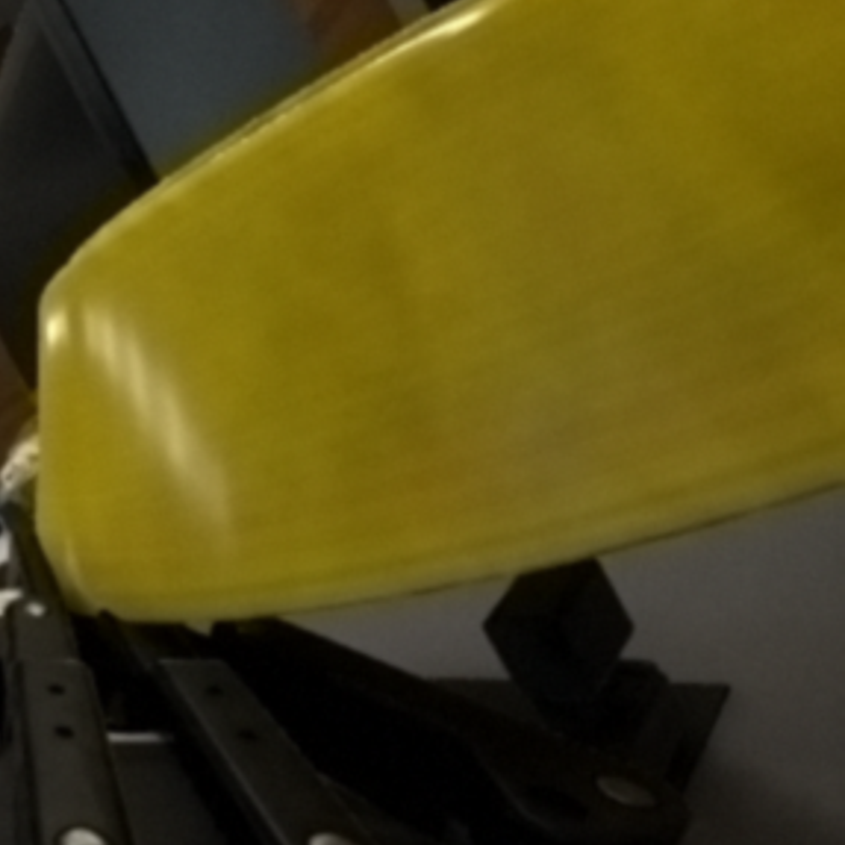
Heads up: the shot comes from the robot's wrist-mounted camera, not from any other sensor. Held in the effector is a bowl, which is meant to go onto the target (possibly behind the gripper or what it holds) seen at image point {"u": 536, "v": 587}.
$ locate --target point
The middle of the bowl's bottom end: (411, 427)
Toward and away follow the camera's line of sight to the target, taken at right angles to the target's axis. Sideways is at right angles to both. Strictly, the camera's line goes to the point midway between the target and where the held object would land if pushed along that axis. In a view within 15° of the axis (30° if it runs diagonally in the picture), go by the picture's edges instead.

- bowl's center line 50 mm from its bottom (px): (329, 210)
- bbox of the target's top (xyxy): [477, 551, 595, 624]
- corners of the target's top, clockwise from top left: (523, 559), (595, 551), (551, 620), (477, 624)
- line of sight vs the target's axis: 62 deg
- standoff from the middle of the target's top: 54.7 mm
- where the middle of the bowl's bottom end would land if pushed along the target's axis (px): (526, 631)
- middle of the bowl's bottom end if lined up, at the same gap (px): (429, 396)

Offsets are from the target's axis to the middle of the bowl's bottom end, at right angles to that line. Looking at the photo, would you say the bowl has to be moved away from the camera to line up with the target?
Yes

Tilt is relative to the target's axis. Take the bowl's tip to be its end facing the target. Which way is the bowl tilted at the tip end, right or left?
Left

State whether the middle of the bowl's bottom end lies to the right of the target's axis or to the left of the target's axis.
left
